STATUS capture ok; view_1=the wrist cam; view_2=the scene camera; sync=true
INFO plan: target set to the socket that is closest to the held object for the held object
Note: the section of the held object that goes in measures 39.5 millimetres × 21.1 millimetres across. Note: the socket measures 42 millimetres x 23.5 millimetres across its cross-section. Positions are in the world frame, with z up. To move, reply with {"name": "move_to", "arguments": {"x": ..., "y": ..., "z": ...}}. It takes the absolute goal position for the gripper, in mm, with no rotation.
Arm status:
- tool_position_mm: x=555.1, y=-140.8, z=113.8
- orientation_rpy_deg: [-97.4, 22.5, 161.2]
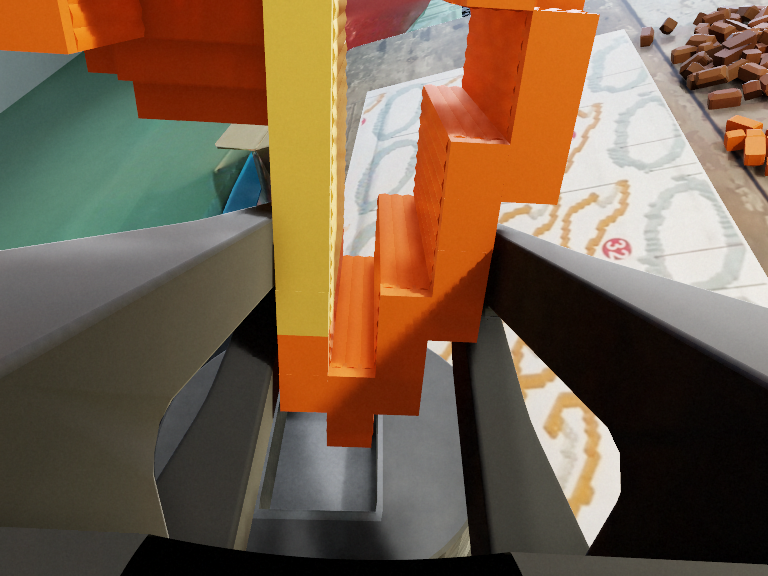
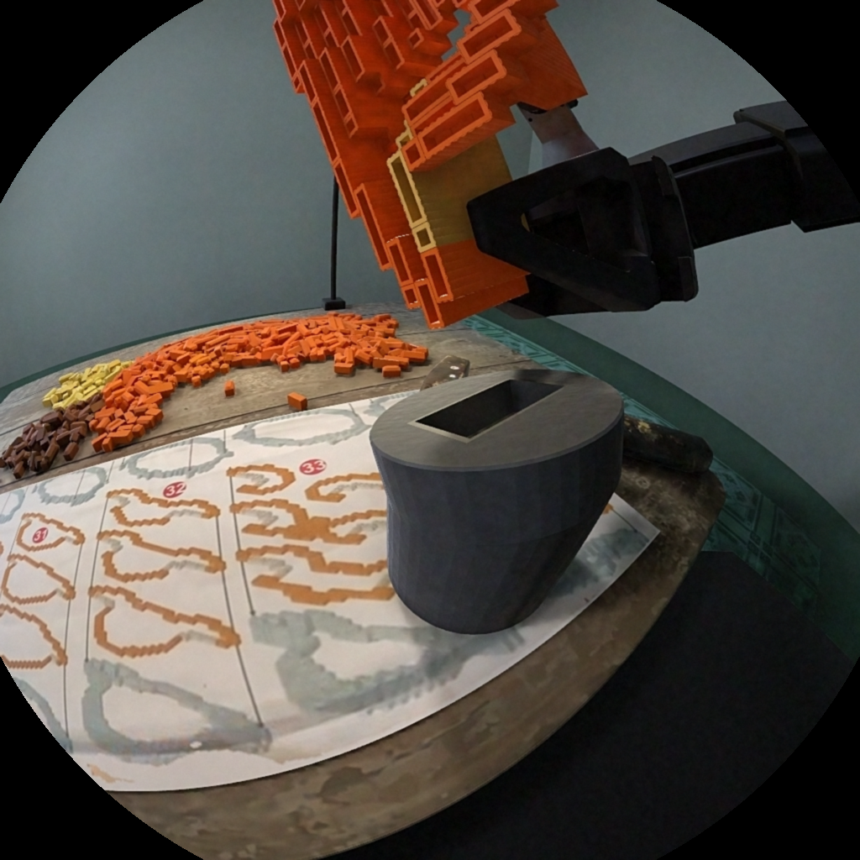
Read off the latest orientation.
[-97.4, 22.5, 161.2]
